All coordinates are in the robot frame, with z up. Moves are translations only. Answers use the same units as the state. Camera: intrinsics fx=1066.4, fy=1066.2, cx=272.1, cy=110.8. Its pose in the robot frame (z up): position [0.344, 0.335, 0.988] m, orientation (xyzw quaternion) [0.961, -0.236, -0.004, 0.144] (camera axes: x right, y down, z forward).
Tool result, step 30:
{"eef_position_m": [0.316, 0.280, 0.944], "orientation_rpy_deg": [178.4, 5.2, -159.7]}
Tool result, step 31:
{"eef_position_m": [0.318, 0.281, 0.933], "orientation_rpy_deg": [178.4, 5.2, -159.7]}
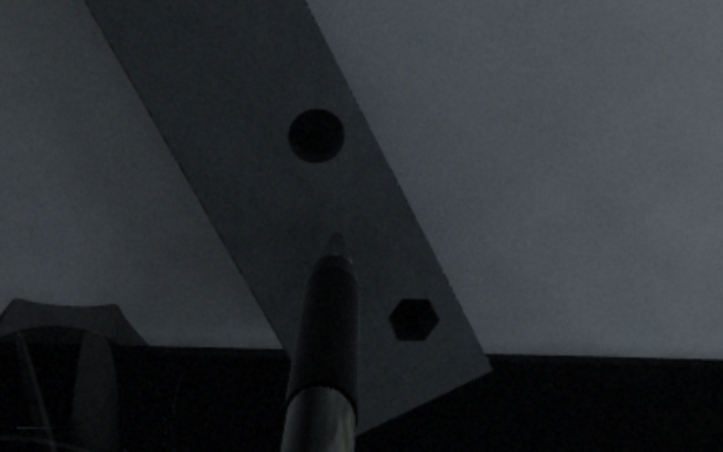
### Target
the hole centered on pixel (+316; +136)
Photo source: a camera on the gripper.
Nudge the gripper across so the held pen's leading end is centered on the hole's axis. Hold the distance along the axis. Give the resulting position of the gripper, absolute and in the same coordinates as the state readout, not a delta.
[0.323, 0.298, 0.933]
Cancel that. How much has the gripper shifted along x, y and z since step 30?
[0.002, 0.001, -0.011]
